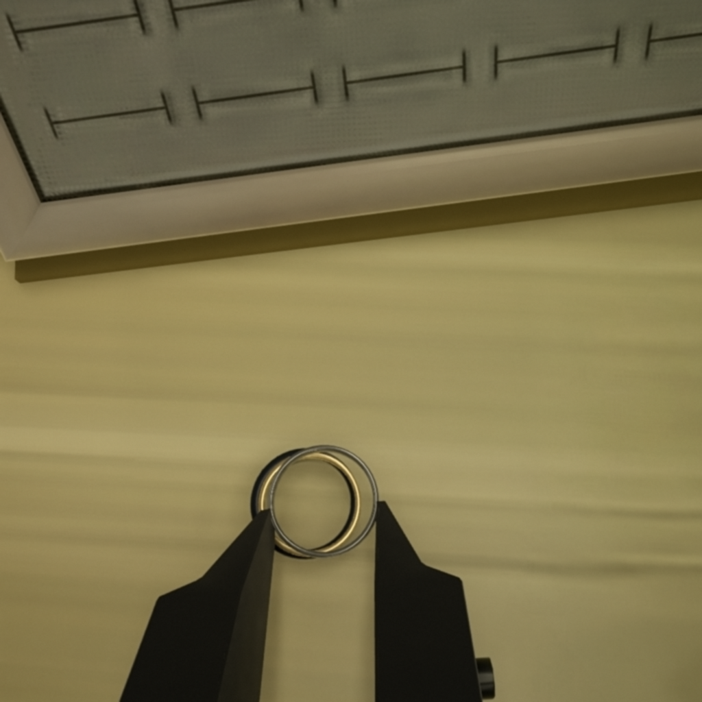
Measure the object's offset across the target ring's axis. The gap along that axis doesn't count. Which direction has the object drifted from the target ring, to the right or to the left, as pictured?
It has drifted to the right.
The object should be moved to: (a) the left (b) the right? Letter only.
a
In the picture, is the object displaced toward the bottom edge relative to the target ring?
Yes
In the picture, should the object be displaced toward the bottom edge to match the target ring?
No
